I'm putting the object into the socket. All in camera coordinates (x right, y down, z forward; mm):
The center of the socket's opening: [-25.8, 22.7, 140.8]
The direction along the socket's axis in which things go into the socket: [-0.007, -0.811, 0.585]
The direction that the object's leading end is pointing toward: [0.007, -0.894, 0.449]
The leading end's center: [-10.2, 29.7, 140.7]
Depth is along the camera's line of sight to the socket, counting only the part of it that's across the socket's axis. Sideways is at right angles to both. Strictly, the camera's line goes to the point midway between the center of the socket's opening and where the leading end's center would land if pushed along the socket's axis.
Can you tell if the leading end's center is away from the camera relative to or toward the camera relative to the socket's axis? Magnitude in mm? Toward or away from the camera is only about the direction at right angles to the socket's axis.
away, 2 mm
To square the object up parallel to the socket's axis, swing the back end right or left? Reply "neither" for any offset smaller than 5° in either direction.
neither
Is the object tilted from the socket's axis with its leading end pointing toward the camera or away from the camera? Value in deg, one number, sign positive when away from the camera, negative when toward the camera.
-9.2
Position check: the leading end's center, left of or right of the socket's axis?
right
